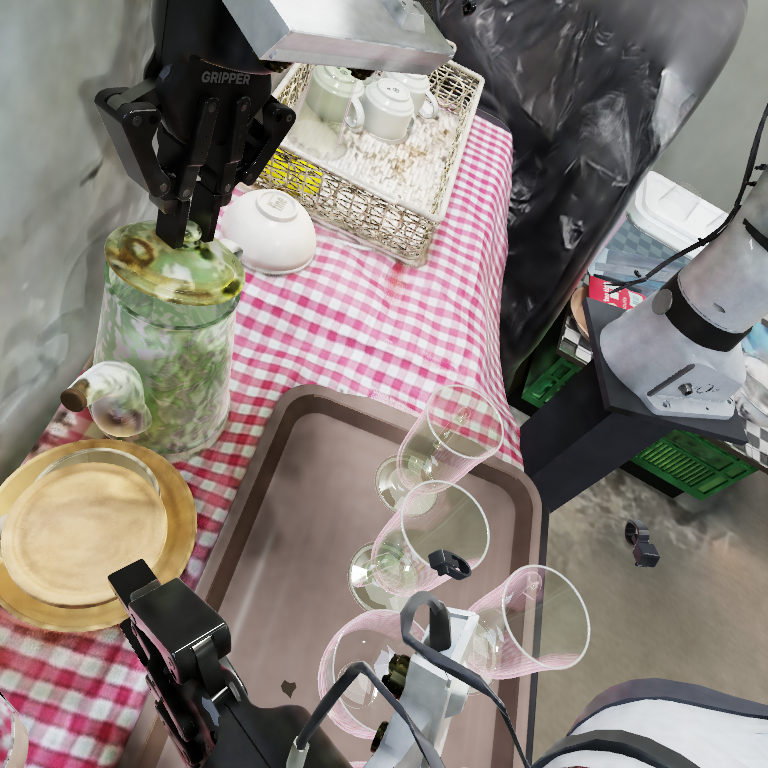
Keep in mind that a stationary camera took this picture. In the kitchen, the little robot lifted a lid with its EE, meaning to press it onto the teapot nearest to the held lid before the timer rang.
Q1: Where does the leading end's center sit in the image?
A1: (177, 263)
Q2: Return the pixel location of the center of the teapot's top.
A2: (175, 278)
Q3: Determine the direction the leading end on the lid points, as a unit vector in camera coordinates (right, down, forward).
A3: [-0.38, 0.70, 0.60]
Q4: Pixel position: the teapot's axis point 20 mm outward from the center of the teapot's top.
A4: (177, 259)
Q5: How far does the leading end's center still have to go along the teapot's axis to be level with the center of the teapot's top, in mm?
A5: 15 mm
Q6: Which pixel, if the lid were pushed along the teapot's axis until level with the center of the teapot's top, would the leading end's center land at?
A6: (175, 278)
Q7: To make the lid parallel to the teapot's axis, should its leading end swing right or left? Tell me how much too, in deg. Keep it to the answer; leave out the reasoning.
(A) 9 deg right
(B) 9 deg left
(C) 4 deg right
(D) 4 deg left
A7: C
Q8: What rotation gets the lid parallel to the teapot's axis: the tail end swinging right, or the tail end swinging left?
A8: left
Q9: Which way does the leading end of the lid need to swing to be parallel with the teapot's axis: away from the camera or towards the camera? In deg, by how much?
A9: 12 deg away
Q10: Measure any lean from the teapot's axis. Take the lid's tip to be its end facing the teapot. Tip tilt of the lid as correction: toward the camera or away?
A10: As correction, the tip should be tilted 12° away from the camera.
